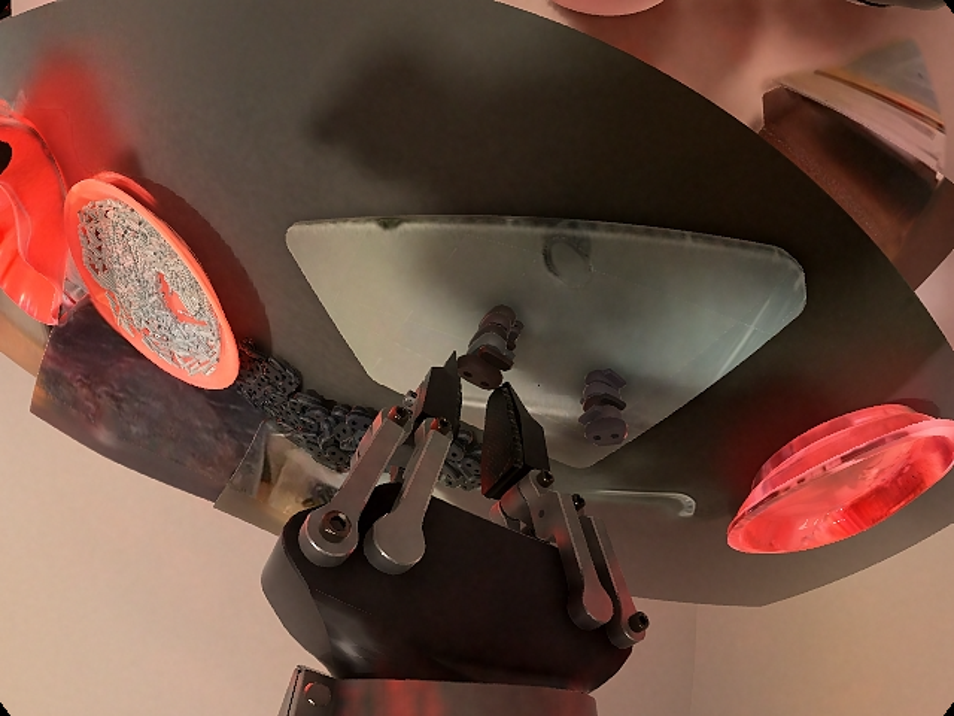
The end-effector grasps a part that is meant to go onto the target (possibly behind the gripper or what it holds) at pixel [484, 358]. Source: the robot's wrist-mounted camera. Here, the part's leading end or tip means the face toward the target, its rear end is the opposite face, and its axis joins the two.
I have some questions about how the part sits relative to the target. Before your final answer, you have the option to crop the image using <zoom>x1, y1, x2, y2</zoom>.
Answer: <zoom>410, 270, 560, 420</zoom>
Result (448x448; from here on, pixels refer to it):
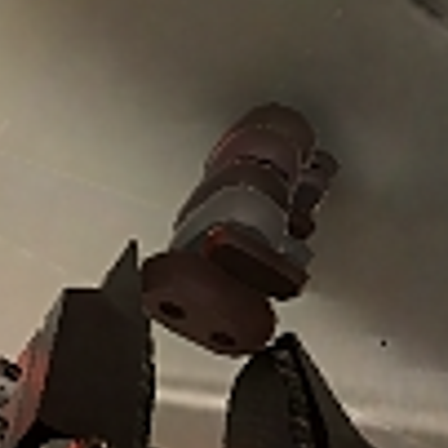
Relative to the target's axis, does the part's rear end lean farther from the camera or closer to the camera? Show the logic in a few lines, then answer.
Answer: If it were straight, the part would be seen about 49° from end-on
It's seen about 61° from end-on
Its rear end leans 61 - 49 = 12° farther from the camera, so its leading end points closer to the camera
Answer: Farther
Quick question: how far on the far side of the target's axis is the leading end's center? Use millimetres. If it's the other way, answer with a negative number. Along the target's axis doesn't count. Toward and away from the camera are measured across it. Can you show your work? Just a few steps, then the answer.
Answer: Leading end at (212, 284), target at (221, 262)
Gap along the axis ≈ 2.5 mm
Pushed straight on, it lands at (215, 272)
Its miss has a component of 11.0 px farther from the camera
Scale that way ≈ 4.51 px/mm
Offset = 11.0 / 4.51 = 2.4 mm
Answer: 2.4
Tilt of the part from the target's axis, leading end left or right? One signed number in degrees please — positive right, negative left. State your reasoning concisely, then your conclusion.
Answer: Leading end at (212, 284)
10 mm back along its center line: (191, 341)
If it were straight, that would be at (198, 335)
The difference has a component of 5.6 px left
At about 6.98 px/mm, that's 5.6 / 6.98 = 0.8 mm
Its rear end leans asin(0.8 / 10) = 5° that way, so its leading end points right
Answer: 5
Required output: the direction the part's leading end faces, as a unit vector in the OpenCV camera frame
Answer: [0.31, -0.81, 0.49]
